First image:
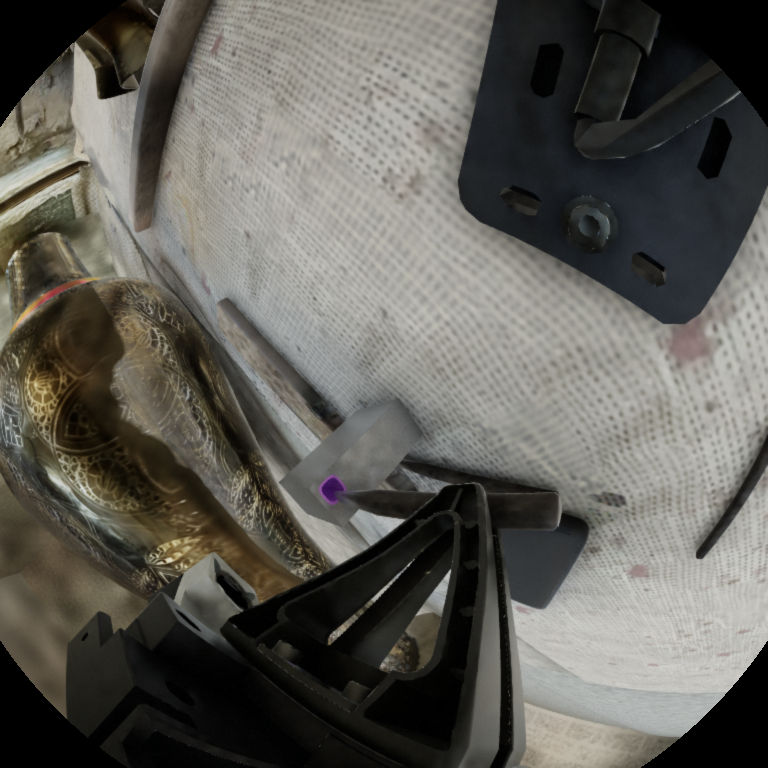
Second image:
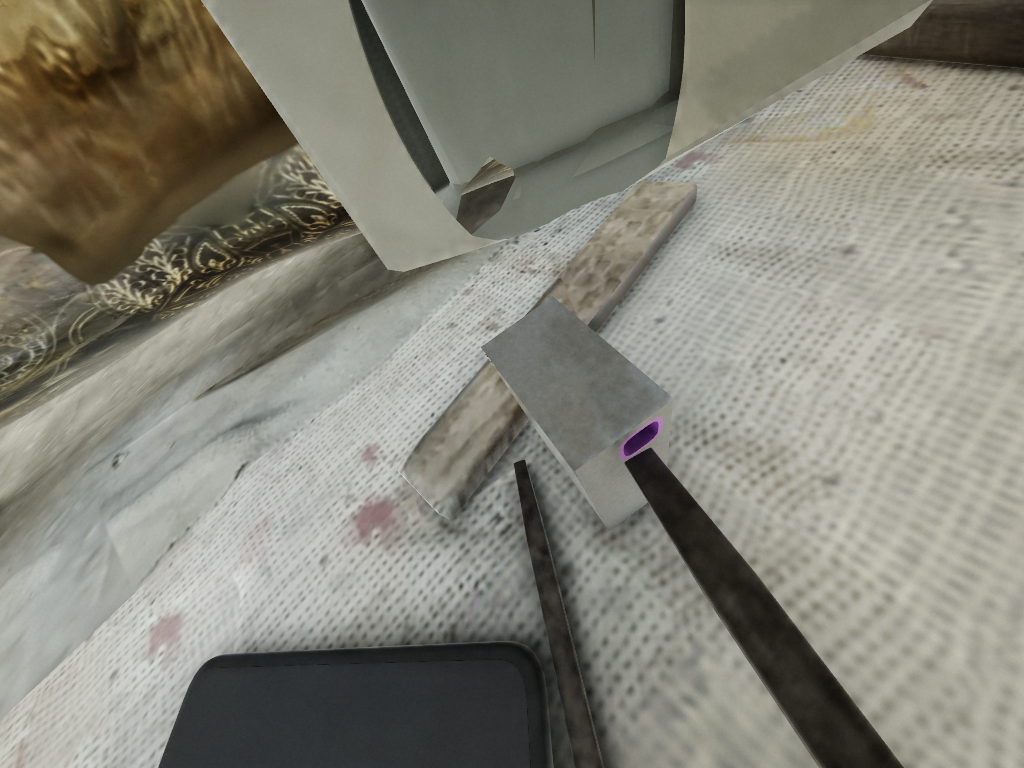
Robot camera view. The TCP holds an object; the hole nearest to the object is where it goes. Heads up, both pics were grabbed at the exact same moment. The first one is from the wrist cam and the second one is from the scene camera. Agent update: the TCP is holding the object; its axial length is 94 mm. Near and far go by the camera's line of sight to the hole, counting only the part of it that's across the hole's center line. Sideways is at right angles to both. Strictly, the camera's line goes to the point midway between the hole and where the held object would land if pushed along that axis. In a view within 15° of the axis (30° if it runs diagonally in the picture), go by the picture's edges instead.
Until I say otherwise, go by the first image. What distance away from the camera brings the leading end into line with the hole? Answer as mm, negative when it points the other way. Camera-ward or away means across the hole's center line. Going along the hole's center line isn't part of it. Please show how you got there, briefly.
The first image: leading end at (338, 497), hole at (332, 489)
The second image: leading end at (637, 455), hole at (641, 439)
Let g be the gap along the axis, d the offset away from the first image's camera, and s the offset downward in the first image
s ≈ 2.8 mm
In the first image it looks 3.0 mm out along the axis: 0.45 g + 0.9 d - 0.02 s = 3.0
In the second image it looks 2.0 mm out along the axis: 0.95 g + 0.11 d - 0.28 s = 2.0
Solving: g = 2.7 mm, d = 2.0 mm
So: -2.0
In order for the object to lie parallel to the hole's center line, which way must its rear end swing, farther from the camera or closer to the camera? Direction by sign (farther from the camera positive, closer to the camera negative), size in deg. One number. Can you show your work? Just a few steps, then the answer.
If it were straight, the object would be seen about 28° from end-on
It's seen about 37° from end-on
Its rear end leans 37 - 28 = 9° farther from the camera, so its leading end points closer to the camera
So: -9
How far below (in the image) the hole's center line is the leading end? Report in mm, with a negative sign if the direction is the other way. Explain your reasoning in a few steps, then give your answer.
Leading end at (338, 497), hole at (332, 489)
Gap along the axis ≈ 2.7 mm
Pushed straight in, it lands at (335, 496)
Its miss has a component of 6.0 px down in the image
Scale that way ≈ 2.15 px/mm
Offset = 6.0 / 2.15 = 2.8 mm
So: 2.8
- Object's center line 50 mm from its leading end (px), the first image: (427, 507)
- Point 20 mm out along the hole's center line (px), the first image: (354, 493)
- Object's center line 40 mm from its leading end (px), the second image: (795, 677)
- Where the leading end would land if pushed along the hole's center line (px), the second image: (629, 446)
